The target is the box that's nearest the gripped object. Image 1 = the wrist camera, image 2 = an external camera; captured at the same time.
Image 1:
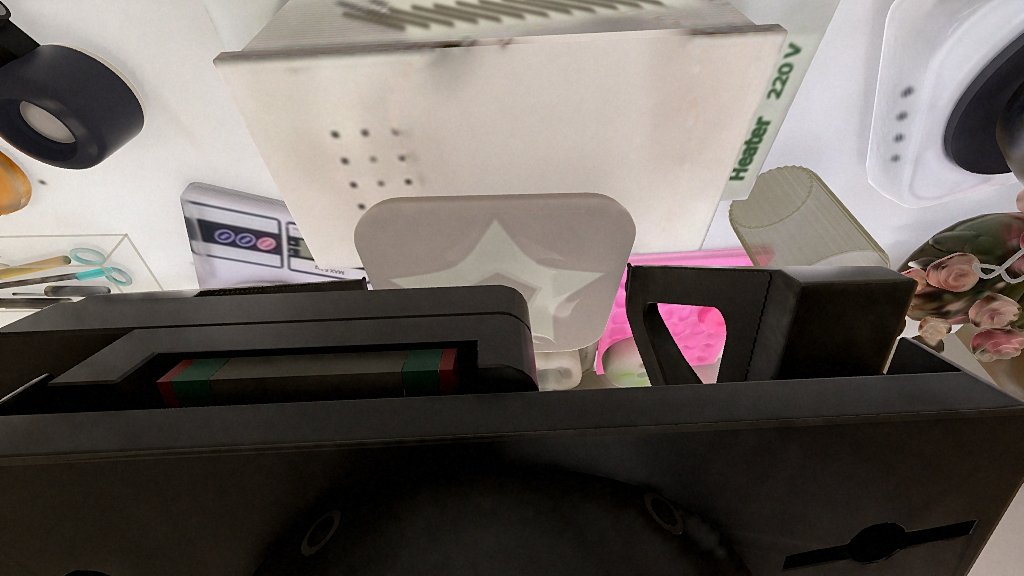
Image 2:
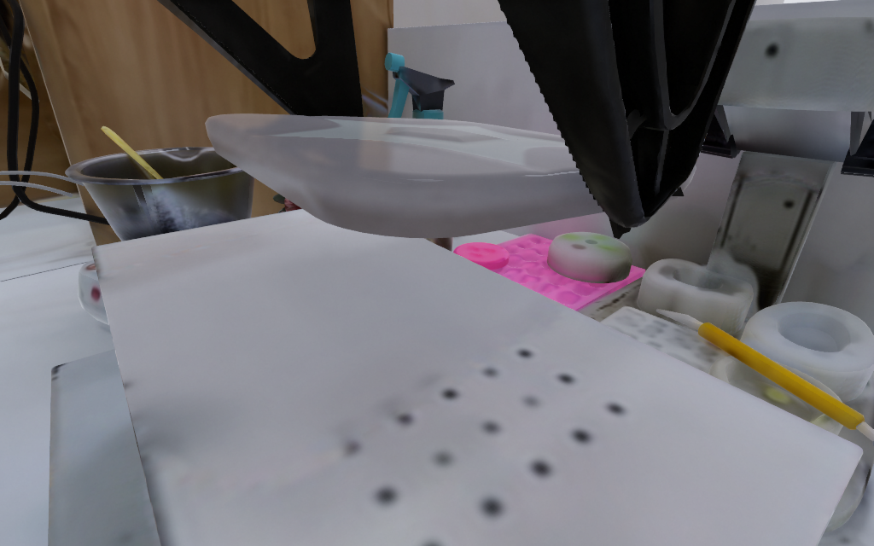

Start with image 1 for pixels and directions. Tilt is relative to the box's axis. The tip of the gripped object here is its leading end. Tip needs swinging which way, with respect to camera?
Away from the camera.
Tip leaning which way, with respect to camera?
Toward the camera.
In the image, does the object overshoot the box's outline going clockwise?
Yes.
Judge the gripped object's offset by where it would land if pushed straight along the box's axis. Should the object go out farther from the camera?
No
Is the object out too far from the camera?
Yes
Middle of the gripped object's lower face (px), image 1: (497, 281)
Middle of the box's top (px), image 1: (506, 175)
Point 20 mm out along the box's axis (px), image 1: (508, 213)
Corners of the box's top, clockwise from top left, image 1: (205, 57), (793, 28), (701, 251), (319, 270)
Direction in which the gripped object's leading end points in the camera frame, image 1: [-0.04, -0.80, 0.60]
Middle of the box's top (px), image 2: (347, 312)
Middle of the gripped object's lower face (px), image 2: (437, 167)
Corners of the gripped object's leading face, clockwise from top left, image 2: (199, 144), (458, 141), (708, 195), (368, 255)
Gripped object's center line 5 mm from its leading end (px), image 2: (439, 142)
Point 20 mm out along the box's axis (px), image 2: (340, 224)
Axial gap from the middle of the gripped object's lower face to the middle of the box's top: 29.3 mm
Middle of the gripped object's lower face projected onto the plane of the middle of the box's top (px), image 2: (435, 293)
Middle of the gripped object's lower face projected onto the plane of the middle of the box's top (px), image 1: (496, 222)
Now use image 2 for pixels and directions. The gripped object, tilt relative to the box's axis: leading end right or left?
Left
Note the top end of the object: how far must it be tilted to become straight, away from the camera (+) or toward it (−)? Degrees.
-2°
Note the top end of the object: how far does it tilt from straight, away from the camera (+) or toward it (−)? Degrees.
2°
